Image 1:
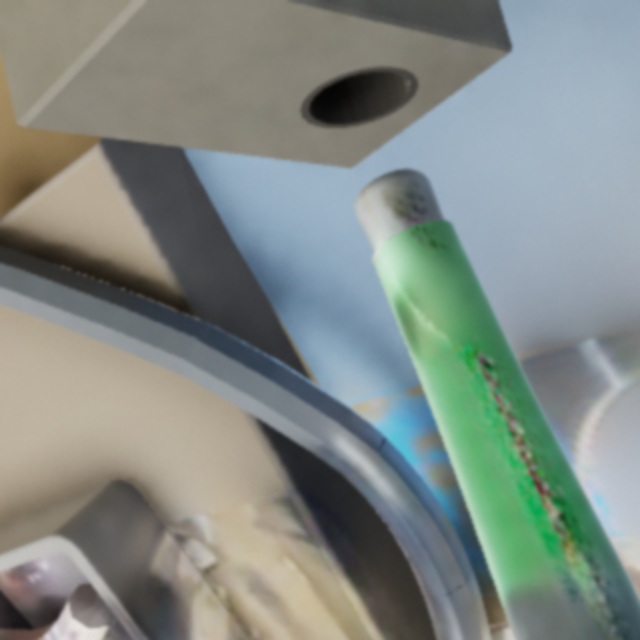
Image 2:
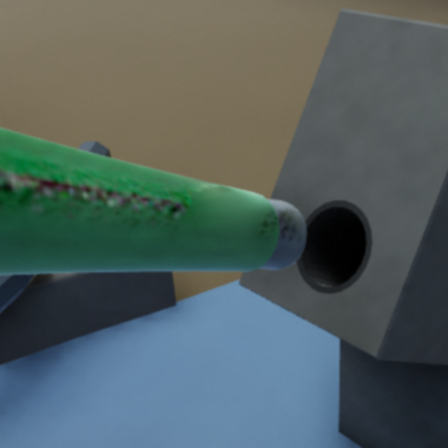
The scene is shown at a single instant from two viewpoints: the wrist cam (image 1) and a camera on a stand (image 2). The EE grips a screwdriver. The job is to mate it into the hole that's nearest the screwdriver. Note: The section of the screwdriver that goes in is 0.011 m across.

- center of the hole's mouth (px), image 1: (359, 98)
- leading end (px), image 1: (387, 184)
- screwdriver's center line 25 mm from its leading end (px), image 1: (469, 370)
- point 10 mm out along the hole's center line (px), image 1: (380, 174)
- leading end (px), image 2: (284, 236)
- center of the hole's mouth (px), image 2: (332, 246)
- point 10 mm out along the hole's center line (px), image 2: (290, 234)
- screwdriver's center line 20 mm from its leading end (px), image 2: (180, 224)
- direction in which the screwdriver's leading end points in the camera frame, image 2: [0.50, 0.05, 0.86]
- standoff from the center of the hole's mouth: 11.4 mm
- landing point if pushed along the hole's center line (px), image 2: (332, 249)
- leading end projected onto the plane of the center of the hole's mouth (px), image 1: (363, 98)

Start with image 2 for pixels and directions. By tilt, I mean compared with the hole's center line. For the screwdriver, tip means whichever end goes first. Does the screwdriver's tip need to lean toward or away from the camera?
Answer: It needs to lean toward the camera.

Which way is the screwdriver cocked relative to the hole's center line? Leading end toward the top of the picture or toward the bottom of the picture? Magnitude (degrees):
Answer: up, 5.7°

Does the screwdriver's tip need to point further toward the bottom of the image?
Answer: Yes
